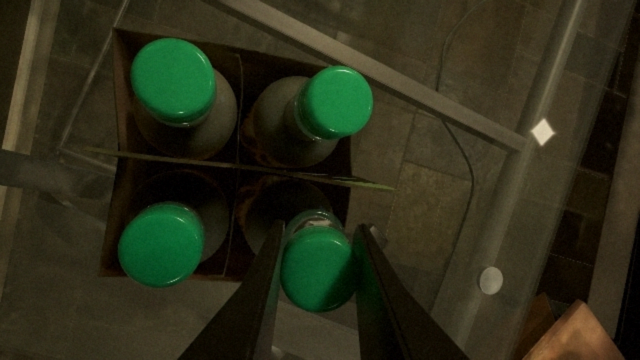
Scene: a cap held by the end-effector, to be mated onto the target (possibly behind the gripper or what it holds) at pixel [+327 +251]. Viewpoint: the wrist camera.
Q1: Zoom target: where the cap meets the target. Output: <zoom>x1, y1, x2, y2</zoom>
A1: <zoom>230, 190, 370, 330</zoom>
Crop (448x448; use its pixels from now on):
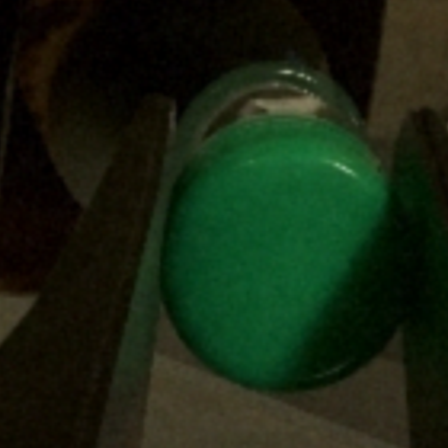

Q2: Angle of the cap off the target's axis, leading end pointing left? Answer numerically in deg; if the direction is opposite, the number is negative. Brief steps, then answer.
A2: Leading end at x=282, y=228
10 mm back along its center line: x=285, y=253
If it were straight, that would be at x=308, y=252
The difference has a component of 22.5 px left
At about 9.5 px/mm, that's 22.5 / 9.5 = 2.4 mm
Its tail end leans asin(2.4 / 10) = 14° that way, so its leading end points right
So: -14

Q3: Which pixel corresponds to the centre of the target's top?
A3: x=311, y=197

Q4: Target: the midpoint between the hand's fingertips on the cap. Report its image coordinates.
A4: x=280, y=118

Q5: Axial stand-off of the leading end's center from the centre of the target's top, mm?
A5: 3.9 mm

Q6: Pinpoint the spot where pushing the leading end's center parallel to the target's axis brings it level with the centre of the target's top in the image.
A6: x=272, y=219

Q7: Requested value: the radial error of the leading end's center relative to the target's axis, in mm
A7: 5.1 mm
